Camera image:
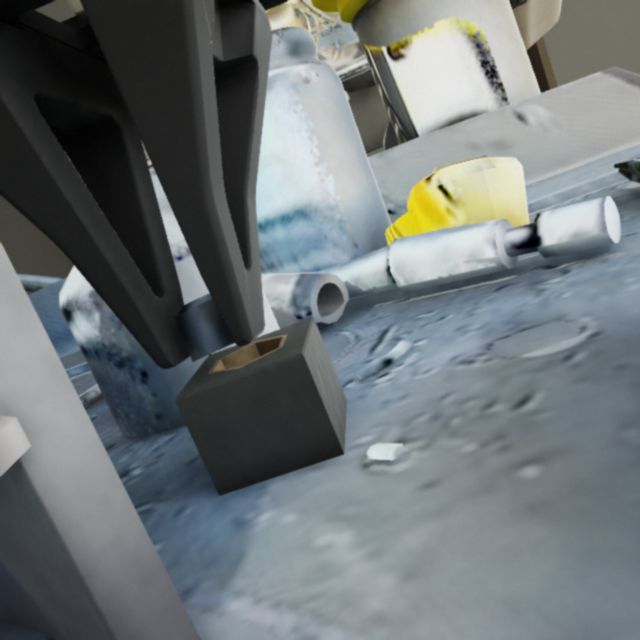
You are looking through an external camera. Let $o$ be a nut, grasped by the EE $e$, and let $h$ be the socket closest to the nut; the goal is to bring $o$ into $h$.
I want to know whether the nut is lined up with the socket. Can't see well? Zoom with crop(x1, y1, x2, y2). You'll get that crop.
crop(140, 280, 310, 450)
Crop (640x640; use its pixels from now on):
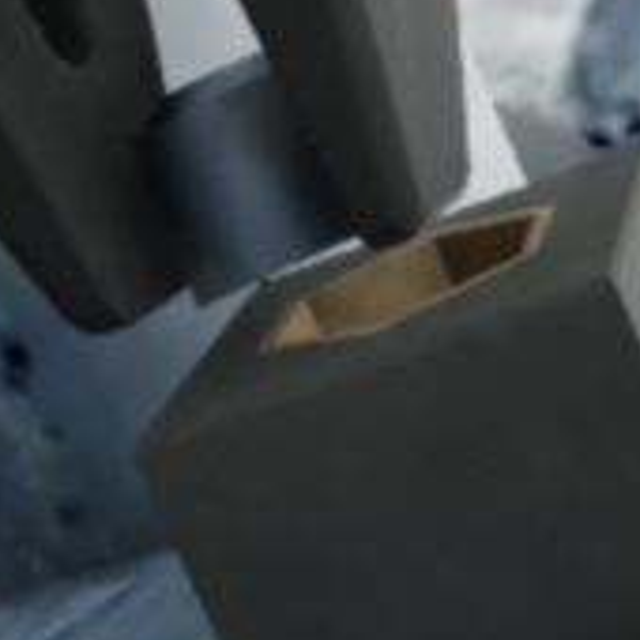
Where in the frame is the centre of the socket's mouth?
[408, 277]
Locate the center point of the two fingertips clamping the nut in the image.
[282, 266]
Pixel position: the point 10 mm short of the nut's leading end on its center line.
[256, 104]
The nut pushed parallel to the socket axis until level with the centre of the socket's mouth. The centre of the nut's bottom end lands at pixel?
[344, 296]
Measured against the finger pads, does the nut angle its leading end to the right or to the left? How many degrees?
right, 7 deg
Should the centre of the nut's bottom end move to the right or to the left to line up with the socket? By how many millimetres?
right, 4.0 mm
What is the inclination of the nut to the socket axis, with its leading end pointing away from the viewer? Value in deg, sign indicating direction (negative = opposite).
-11
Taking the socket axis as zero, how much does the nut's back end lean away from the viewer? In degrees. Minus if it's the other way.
11
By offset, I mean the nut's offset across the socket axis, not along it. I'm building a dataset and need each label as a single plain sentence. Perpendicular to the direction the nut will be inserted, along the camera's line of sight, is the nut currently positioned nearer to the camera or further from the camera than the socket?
It is positioned further from the camera.
